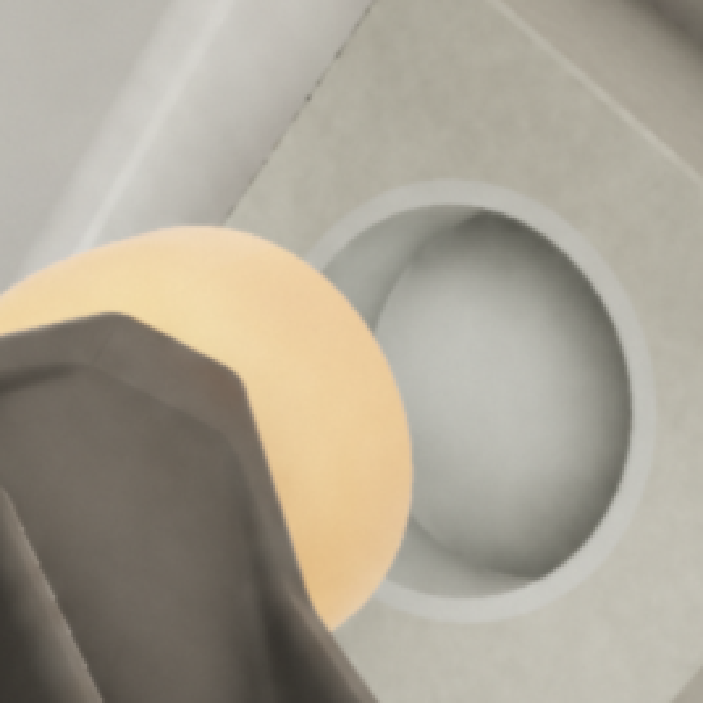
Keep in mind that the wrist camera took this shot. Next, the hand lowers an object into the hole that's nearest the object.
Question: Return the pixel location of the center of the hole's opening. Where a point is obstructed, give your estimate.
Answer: (447, 403)
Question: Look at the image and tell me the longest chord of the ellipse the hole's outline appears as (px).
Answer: 395 px
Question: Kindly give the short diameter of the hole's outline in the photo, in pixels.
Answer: 347 px
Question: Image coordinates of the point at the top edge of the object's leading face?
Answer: (165, 224)
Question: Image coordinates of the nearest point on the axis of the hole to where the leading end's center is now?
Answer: (220, 429)
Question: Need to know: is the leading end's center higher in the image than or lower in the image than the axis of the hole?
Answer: Lower
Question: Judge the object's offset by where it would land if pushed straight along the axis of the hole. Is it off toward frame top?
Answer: No
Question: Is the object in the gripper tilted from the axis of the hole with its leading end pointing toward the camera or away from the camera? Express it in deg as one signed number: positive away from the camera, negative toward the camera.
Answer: 4
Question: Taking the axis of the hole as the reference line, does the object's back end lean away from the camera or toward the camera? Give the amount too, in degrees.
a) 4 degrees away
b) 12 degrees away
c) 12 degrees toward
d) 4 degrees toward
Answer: d
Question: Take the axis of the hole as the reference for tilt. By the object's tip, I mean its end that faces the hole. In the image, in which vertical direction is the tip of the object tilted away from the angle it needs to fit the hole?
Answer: Up
